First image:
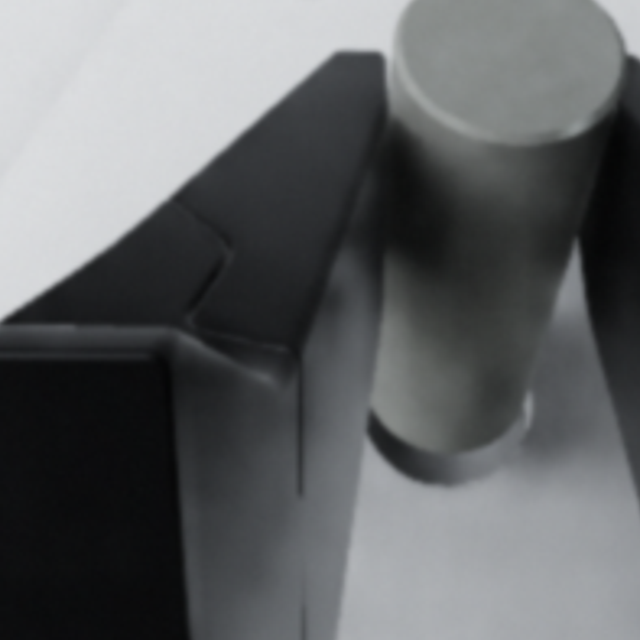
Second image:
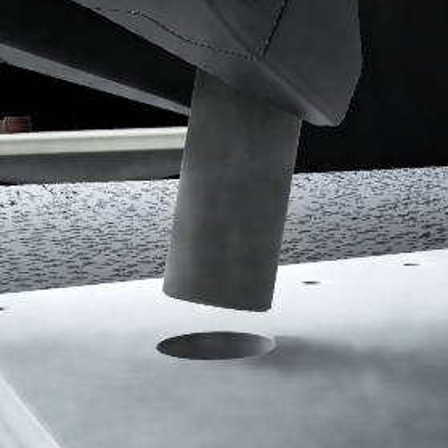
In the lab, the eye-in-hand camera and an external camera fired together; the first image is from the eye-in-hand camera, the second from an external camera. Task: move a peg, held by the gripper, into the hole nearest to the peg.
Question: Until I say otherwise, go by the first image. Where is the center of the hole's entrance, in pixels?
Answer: x=446, y=400

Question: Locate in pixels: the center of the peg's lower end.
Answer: x=445, y=378

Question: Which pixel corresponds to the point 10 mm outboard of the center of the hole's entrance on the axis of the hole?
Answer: x=447, y=373

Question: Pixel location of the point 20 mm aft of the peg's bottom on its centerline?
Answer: x=466, y=272

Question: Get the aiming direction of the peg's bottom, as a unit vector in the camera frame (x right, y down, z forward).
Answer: [-0.05, 0.60, 0.80]

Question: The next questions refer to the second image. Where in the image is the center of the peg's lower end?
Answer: x=215, y=302

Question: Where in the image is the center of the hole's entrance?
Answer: x=215, y=344

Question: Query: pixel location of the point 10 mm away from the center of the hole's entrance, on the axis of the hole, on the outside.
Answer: x=213, y=277

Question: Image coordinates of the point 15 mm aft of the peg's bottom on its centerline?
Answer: x=232, y=200

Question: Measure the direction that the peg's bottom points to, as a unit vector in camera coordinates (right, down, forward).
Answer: [-0.15, 0.99, 0.04]

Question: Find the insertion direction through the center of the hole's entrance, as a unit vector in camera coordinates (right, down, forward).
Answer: [0.04, 0.99, 0.14]

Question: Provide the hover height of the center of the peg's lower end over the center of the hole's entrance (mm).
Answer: 6 mm

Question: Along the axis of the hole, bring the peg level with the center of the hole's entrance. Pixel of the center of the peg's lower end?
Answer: x=217, y=343

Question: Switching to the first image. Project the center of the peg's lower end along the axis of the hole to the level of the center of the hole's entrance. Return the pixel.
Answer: x=444, y=394

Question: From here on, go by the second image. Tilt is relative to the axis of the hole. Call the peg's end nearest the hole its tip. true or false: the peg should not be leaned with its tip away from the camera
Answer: false

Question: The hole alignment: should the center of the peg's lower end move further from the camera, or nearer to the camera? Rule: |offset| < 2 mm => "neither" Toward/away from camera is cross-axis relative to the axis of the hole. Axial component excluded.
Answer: neither
